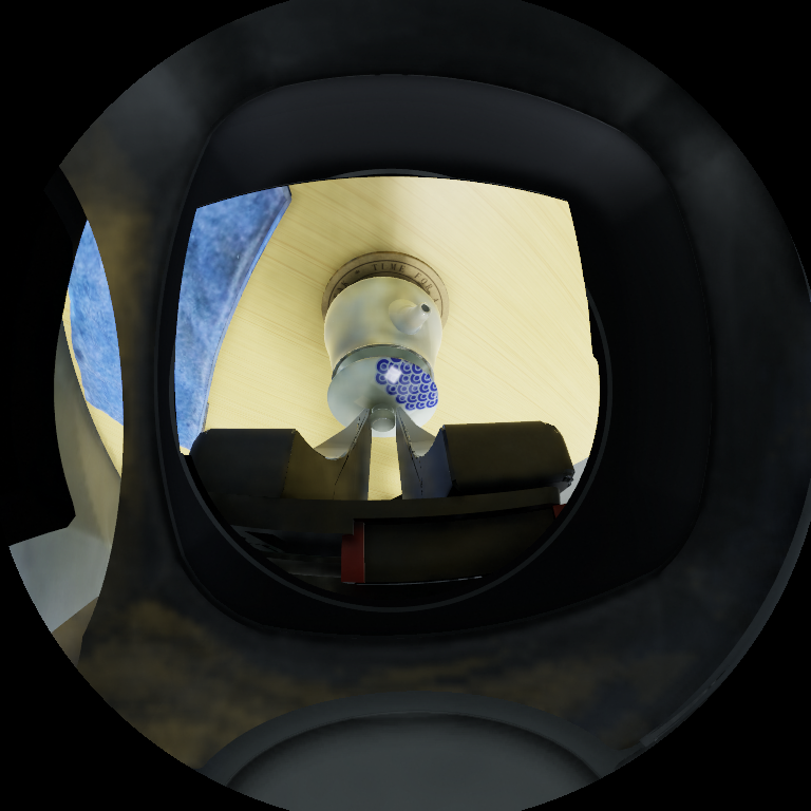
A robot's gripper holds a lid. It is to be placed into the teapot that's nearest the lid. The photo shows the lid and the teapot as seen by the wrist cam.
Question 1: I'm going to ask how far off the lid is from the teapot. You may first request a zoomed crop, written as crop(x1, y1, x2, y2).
crop(280, 280, 490, 490)
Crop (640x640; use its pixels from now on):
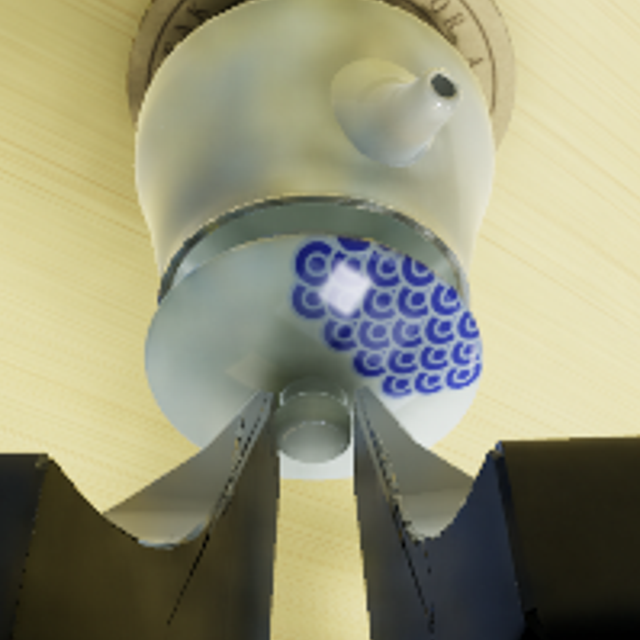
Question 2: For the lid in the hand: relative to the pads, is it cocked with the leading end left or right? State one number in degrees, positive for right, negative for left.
0
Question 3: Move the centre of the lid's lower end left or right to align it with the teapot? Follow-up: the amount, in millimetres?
0 mm
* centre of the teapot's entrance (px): (314, 318)
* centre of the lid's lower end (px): (313, 332)
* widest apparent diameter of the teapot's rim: 291 px
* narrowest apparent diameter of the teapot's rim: 200 px
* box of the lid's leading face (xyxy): [183, 225, 445, 420]
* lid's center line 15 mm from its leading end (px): (313, 388)
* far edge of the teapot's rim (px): (315, 407)
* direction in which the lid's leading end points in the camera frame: [-0.05, -0.72, 0.69]
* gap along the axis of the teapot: 4 mm
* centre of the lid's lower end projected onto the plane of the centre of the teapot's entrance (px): (313, 318)
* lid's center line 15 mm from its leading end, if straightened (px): (314, 393)
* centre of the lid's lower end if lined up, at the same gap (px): (314, 332)
